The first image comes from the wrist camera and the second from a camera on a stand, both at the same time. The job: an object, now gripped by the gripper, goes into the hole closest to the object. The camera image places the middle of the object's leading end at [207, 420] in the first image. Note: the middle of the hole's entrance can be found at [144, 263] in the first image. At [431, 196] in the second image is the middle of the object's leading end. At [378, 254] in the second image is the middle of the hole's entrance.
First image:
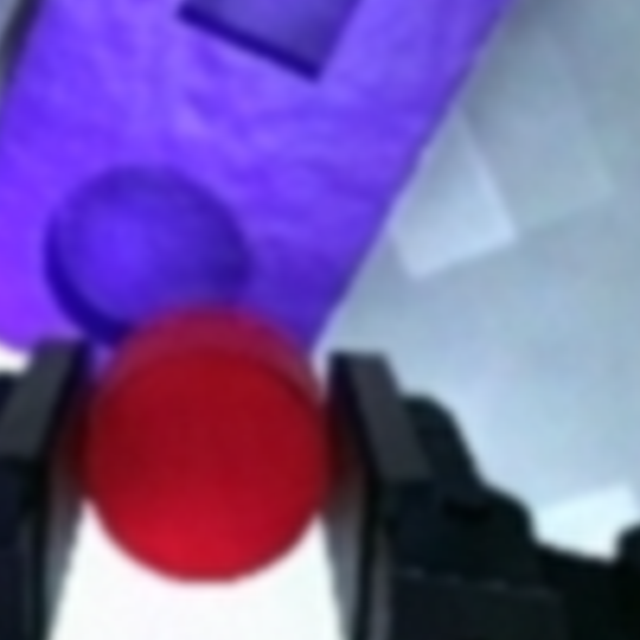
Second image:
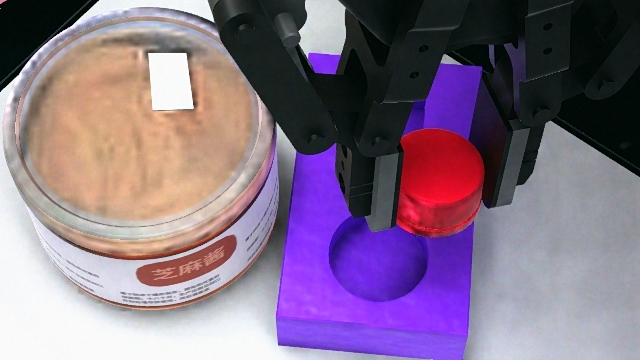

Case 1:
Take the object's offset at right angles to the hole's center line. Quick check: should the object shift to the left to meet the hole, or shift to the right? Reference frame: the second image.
It should shift to the left.

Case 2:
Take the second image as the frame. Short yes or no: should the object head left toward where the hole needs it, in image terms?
Yes

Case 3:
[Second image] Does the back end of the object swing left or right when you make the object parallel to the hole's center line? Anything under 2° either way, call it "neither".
neither

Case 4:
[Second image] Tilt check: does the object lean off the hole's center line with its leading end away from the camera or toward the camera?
Toward

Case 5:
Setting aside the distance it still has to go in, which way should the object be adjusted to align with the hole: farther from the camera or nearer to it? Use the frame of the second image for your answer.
Nearer

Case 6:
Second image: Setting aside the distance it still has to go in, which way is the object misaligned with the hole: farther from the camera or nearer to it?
Farther

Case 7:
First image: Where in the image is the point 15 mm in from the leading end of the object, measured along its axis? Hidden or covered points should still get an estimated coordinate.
[205, 474]

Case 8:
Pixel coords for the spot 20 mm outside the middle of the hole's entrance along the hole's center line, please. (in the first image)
[121, 326]

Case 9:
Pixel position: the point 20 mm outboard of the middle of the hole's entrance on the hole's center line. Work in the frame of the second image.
[380, 226]

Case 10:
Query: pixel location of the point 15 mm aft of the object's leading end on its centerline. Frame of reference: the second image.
[435, 164]

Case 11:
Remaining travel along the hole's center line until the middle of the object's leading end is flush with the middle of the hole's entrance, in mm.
37.1 mm

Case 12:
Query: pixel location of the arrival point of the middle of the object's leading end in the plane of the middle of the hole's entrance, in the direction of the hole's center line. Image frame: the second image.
[423, 250]

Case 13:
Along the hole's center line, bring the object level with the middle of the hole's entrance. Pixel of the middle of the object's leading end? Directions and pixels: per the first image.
[235, 286]
